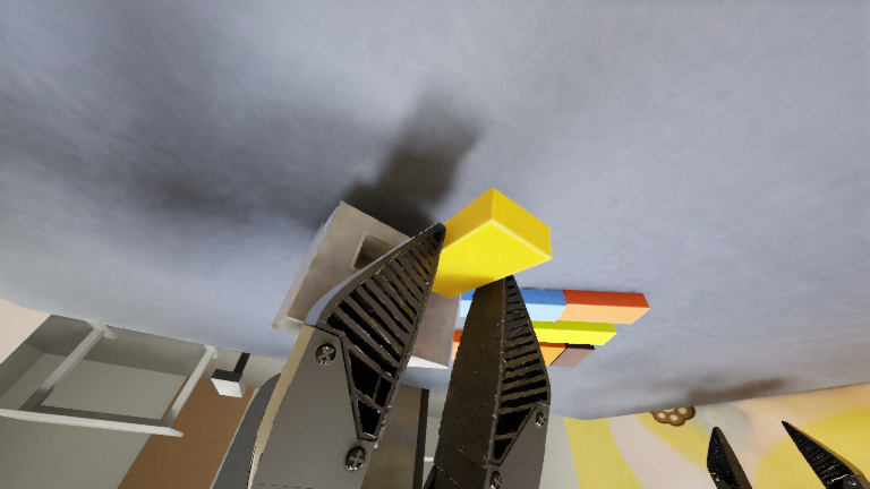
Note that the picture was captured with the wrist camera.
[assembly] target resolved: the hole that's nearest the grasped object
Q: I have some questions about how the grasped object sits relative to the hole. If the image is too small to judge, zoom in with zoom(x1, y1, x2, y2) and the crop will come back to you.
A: zoom(310, 110, 560, 360)
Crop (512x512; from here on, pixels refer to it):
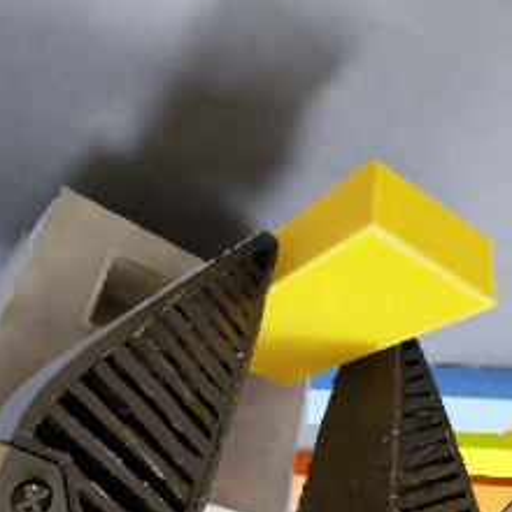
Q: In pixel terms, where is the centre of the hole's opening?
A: [165, 315]
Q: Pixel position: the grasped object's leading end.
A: [241, 338]
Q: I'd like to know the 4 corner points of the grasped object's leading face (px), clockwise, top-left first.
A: [196, 288], [292, 335], [285, 387], [181, 342]
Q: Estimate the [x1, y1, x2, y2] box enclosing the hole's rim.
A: [87, 251, 230, 376]
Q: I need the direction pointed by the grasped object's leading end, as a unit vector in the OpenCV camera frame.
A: [-0.56, 0.38, 0.74]
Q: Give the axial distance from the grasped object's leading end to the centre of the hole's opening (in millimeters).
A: 13
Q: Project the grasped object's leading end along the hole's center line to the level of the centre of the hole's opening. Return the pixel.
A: [213, 349]
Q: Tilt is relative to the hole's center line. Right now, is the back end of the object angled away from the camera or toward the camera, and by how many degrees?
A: Away from the camera, 2 degrees
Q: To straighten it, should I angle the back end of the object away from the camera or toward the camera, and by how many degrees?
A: Toward the camera, 2 degrees
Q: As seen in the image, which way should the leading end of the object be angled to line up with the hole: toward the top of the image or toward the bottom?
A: top
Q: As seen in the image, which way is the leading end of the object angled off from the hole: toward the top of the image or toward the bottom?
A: bottom
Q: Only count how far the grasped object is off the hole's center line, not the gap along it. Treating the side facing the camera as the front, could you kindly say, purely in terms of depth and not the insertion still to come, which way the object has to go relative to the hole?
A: Toward the front
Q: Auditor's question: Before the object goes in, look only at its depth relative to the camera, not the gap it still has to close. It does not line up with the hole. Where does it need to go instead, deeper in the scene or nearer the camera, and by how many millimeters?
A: Nearer the camera, 8 mm
